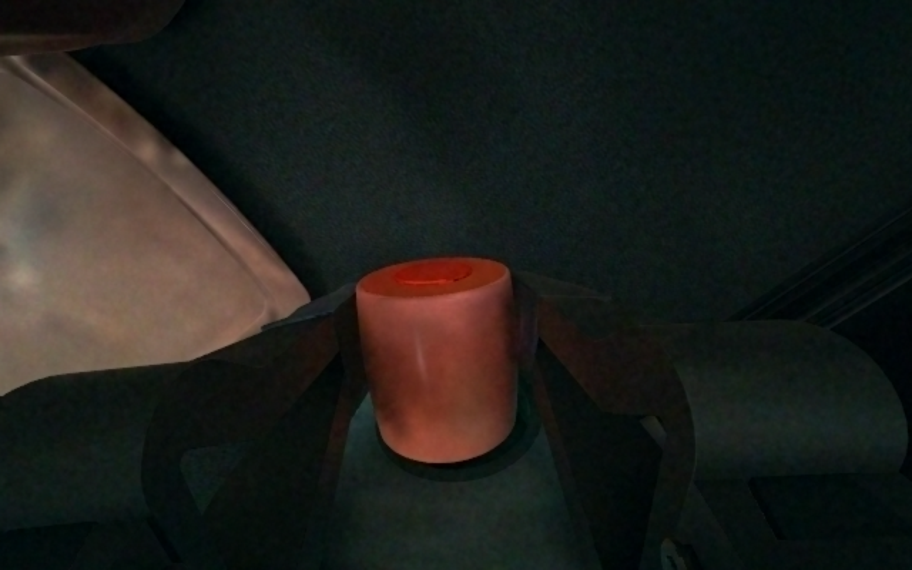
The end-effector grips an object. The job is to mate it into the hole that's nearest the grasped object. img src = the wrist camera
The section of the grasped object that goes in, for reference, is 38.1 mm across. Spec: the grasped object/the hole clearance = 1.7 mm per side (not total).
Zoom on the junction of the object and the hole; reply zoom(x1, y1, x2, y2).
zoom(190, 70, 690, 570)
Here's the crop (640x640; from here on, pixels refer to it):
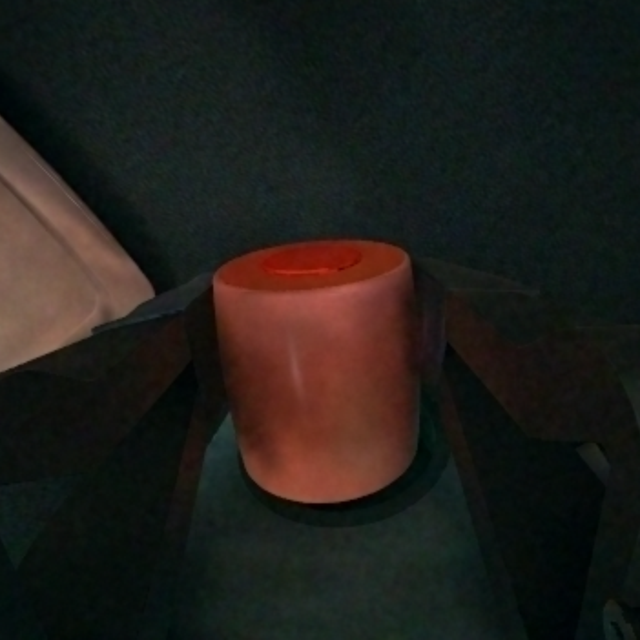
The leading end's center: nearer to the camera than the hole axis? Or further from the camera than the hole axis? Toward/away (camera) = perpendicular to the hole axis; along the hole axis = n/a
Nearer
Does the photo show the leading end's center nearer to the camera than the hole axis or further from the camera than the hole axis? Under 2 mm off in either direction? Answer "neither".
Nearer
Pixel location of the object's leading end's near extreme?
(337, 504)
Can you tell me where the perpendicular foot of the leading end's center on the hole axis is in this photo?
(341, 414)
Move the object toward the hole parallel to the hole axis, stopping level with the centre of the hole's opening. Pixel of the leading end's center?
(333, 465)
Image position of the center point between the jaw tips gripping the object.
(321, 291)
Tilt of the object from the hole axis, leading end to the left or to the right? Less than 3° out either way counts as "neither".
neither
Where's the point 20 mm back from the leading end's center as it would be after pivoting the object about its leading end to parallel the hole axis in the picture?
(320, 366)
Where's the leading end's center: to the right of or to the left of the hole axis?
Left
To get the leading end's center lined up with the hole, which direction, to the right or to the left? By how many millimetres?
Right, 3.1 mm
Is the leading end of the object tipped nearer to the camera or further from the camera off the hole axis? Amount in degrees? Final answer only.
Nearer, 10°
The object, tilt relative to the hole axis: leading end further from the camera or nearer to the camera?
Nearer
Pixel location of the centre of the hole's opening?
(343, 434)
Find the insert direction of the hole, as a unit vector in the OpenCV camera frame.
[0.09, 0.89, 0.45]
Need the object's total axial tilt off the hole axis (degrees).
10°
